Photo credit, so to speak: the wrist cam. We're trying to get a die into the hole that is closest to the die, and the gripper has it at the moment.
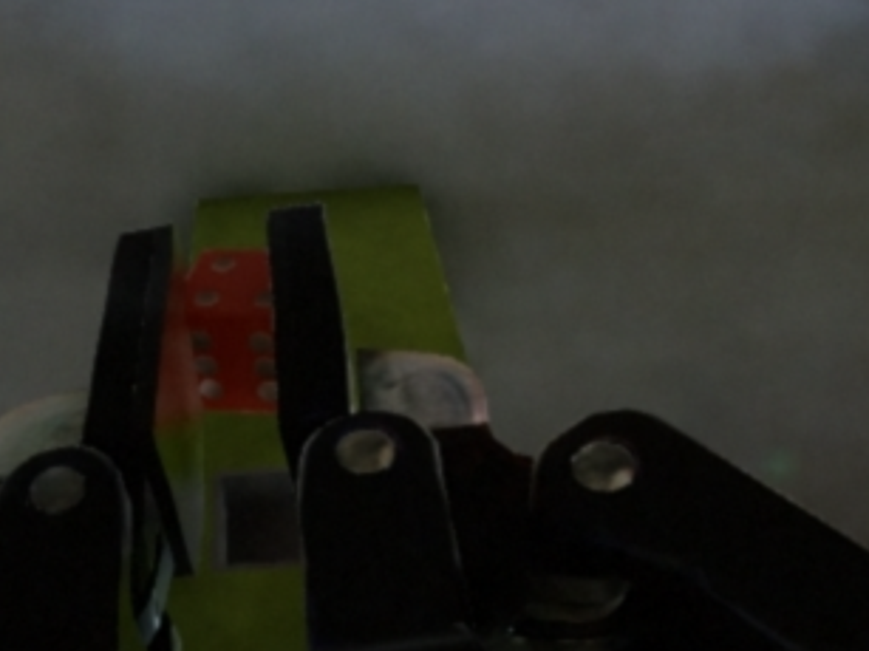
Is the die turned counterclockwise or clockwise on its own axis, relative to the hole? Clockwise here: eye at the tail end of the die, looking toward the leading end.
clockwise
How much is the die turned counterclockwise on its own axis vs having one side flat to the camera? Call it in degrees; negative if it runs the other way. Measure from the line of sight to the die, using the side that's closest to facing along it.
-21
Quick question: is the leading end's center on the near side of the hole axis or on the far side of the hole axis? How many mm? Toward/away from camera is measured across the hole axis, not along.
near side, 0.3 mm
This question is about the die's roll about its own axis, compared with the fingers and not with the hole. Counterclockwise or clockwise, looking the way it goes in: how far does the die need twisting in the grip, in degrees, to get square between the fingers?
counterclockwise, 15 degrees
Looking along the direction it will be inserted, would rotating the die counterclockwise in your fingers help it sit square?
Yes
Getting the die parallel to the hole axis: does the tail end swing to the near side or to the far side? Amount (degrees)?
near side, 2°
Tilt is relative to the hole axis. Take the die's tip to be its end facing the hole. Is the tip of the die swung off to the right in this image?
Yes.
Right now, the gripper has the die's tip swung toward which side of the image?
Right
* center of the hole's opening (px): (279, 515)
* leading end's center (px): (259, 376)
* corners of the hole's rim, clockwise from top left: (220, 476), (335, 468), (344, 556), (218, 565)
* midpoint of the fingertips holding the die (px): (233, 281)
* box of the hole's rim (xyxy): [218, 468, 344, 565]
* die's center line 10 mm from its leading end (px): (247, 312)
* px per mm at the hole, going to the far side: 5.1
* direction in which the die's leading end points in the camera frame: [0.10, 0.86, 0.50]
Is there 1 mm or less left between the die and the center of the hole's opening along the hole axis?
no
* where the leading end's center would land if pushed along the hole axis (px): (276, 517)
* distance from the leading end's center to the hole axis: 0.5 mm
